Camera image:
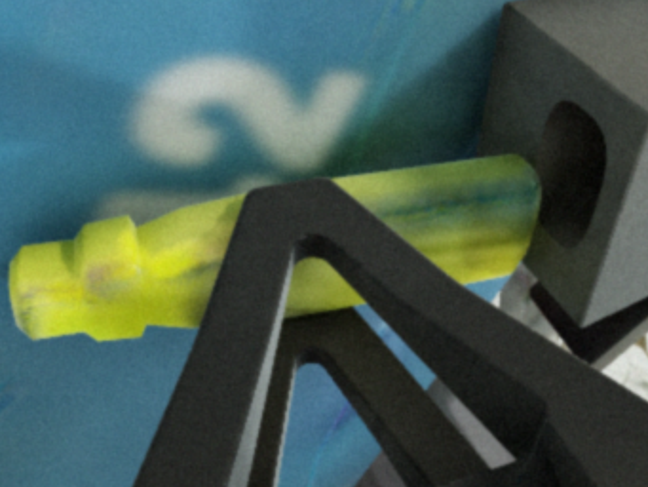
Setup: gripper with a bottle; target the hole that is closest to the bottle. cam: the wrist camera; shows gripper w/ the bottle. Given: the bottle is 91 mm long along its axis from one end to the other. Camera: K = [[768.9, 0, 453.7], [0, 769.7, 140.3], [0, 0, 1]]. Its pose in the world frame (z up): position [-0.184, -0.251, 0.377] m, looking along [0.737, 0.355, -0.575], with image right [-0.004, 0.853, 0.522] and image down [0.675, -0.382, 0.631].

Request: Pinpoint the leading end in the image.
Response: (523, 213)
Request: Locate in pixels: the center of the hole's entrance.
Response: (566, 177)
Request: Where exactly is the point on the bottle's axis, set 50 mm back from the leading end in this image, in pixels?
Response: (275, 253)
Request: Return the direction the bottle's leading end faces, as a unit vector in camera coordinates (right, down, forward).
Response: [0.92, -0.11, 0.38]
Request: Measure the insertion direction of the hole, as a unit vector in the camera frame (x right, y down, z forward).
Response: [0.84, -0.24, 0.49]
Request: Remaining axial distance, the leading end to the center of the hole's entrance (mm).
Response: 2.0 mm
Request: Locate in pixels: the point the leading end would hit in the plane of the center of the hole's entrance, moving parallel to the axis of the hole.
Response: (531, 210)
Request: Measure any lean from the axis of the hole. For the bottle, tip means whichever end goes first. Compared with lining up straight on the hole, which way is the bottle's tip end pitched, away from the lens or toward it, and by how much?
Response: Toward the lens, 5°
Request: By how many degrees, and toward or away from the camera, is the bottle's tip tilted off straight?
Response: 5 degrees, toward the camera.
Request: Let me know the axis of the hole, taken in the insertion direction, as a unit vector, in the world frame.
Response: [0.19, 0.98, 0.00]
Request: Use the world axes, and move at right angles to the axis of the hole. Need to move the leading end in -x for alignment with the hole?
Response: yes
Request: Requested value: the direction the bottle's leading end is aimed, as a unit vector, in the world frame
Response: [0.21, 0.96, 0.19]
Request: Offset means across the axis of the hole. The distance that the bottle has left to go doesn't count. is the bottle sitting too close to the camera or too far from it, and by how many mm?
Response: too far from the camera, 15.3 mm
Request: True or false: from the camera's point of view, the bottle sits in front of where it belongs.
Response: False
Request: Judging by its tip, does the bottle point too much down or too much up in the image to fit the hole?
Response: down
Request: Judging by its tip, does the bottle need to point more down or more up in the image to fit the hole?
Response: up
